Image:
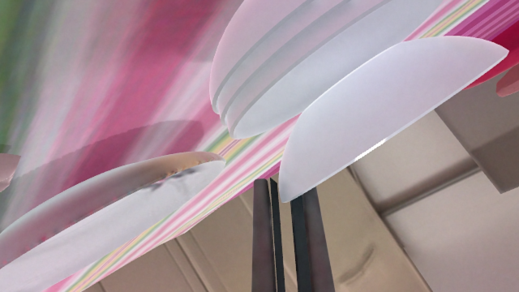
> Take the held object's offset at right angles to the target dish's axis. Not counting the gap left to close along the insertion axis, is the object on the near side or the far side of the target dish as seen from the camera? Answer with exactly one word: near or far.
far
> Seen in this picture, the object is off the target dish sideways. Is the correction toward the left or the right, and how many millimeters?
Toward the left, 0.8 mm
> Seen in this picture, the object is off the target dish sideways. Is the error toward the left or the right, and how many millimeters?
Toward the right, 0.8 mm
